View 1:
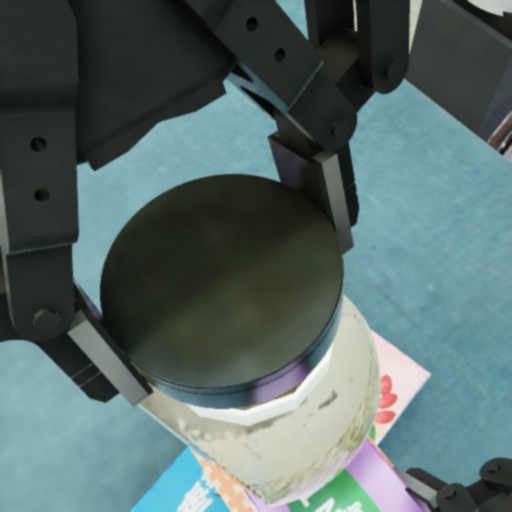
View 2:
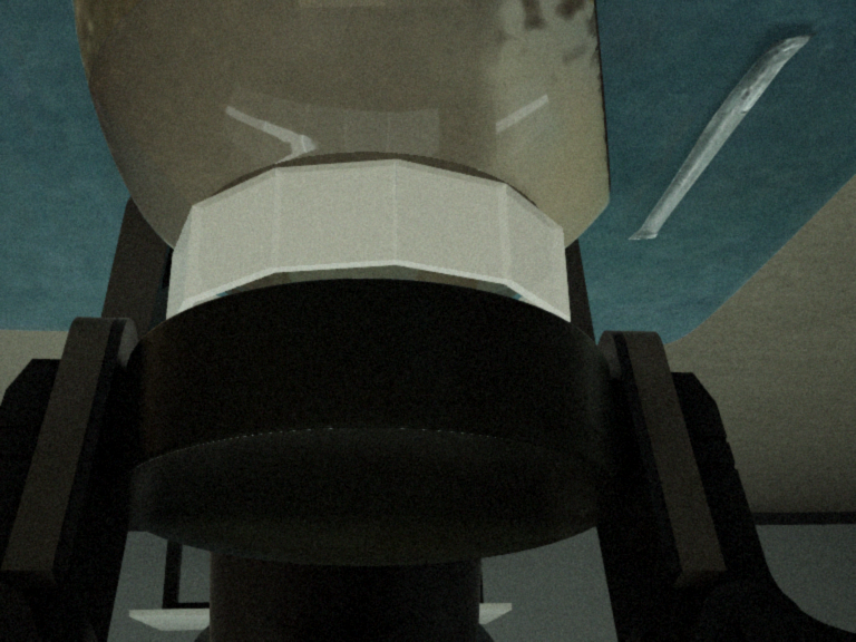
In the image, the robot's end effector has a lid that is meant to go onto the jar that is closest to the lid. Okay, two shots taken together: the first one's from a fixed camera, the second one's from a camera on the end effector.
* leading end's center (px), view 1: (229, 297)
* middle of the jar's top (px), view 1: (239, 316)
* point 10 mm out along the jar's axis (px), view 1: (236, 302)
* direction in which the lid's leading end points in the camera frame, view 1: [0.12, 0.52, 0.84]
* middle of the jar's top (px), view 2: (371, 350)
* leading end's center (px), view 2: (371, 392)
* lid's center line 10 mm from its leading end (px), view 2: (370, 461)
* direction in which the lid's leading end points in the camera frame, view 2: [-0.02, -0.89, 0.45]
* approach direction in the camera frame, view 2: [-0.03, -0.92, 0.38]
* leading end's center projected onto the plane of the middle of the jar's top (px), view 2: (371, 341)
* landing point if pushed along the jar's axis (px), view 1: (231, 307)
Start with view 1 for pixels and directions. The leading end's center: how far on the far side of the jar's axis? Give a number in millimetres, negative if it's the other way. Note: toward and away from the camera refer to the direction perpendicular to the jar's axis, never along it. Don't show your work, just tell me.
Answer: 3.3
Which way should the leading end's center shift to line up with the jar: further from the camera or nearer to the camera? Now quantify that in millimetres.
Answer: nearer, 3.3 mm
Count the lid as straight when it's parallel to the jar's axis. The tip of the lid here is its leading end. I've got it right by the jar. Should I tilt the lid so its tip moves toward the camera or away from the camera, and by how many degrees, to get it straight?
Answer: Tip away from the camera, 3°
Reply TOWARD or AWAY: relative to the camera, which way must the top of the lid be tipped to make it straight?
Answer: TOWARD
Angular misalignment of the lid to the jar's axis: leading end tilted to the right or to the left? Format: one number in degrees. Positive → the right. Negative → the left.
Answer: 3
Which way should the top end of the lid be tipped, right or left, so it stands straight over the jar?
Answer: It should be tipped right.
